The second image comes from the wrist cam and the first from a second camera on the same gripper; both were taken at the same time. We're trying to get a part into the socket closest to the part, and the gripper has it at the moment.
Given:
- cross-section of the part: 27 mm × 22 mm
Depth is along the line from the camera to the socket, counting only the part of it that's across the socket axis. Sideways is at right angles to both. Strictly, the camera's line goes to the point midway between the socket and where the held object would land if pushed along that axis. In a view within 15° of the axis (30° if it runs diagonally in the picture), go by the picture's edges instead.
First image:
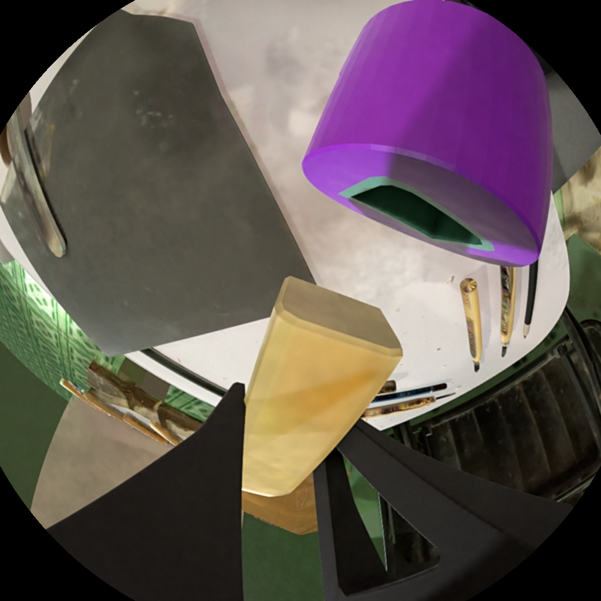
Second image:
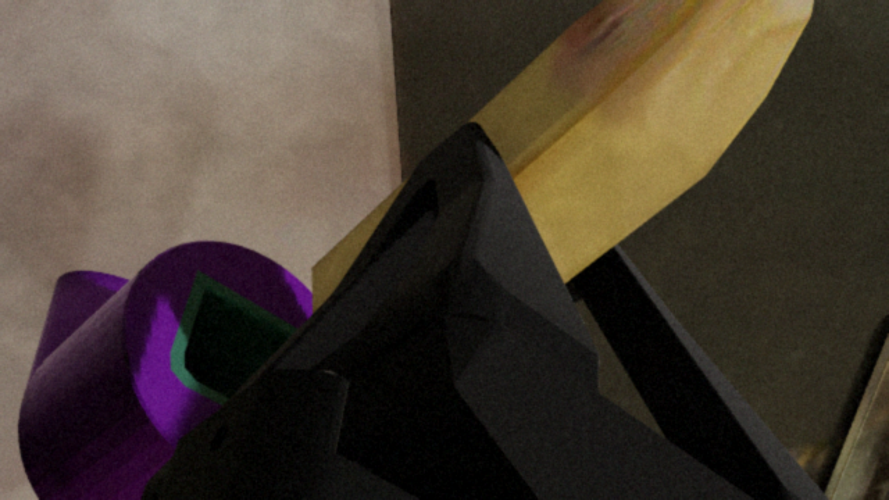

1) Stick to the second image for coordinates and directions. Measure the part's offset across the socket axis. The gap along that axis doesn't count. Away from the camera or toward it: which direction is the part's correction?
Toward the camera.
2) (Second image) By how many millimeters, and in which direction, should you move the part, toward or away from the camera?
3.7 mm toward the camera
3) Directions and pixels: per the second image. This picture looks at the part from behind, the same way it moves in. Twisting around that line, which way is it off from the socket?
Counterclockwise.
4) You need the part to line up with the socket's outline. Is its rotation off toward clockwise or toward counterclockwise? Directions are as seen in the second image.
It's off toward counterclockwise.
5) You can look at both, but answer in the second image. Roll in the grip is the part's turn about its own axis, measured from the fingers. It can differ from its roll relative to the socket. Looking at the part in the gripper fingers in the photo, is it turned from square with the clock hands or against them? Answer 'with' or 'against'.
against
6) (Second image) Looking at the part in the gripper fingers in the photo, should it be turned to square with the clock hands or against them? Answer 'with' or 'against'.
with
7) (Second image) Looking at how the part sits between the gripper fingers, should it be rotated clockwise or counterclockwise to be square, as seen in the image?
Clockwise
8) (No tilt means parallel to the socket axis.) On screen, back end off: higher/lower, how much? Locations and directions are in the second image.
Higher, 5°
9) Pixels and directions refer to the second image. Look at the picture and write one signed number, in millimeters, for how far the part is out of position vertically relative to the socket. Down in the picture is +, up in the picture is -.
+10.3 mm
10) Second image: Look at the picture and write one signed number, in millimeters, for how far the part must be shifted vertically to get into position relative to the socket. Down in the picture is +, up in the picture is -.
-10.3 mm
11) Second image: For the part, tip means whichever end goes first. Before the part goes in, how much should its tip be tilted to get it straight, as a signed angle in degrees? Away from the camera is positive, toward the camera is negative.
+6°
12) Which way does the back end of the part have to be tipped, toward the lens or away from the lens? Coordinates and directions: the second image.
Toward the lens
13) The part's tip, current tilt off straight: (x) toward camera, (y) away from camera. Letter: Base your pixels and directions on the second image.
x
